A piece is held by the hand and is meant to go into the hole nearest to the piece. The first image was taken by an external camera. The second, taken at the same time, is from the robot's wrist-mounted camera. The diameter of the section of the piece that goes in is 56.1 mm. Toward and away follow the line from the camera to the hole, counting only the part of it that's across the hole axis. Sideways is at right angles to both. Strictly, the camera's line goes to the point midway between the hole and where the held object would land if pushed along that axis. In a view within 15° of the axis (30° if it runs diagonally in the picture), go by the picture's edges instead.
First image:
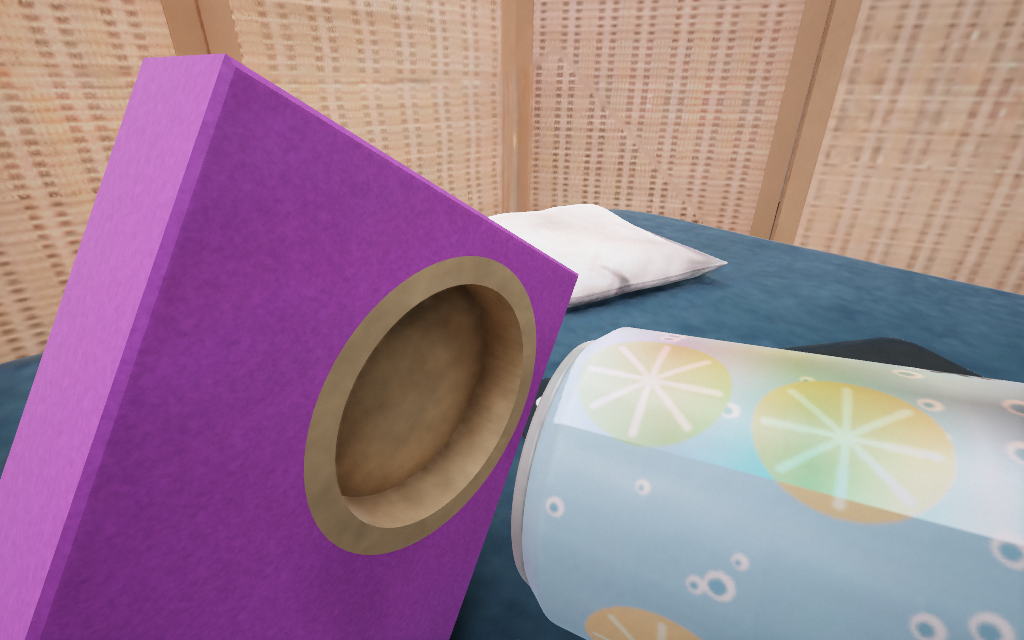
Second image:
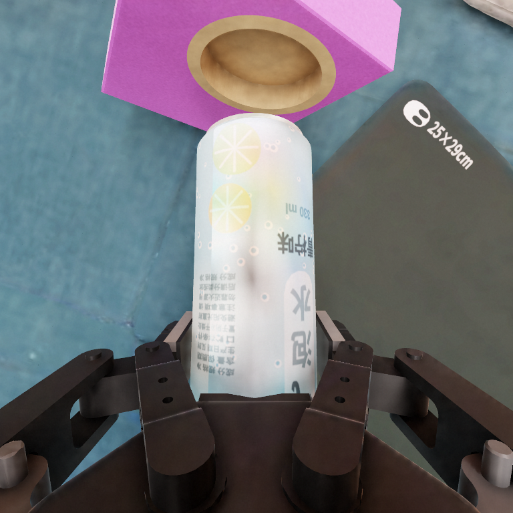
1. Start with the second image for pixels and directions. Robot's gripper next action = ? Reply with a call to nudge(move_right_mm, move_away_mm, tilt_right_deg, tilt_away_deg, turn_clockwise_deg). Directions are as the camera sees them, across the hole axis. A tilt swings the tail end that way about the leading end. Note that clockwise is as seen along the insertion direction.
nudge(-1.1, 2.9, -7, 7, 0)
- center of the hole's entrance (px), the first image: (447, 406)
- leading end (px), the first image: (571, 457)
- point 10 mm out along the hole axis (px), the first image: (477, 423)
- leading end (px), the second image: (254, 141)
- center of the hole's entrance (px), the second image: (260, 76)
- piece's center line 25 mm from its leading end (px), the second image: (253, 190)
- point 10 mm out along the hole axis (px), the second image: (258, 96)
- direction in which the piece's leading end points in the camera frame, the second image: [0.01, -0.99, 0.13]
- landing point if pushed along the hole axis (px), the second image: (263, 73)
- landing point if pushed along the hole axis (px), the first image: (450, 394)
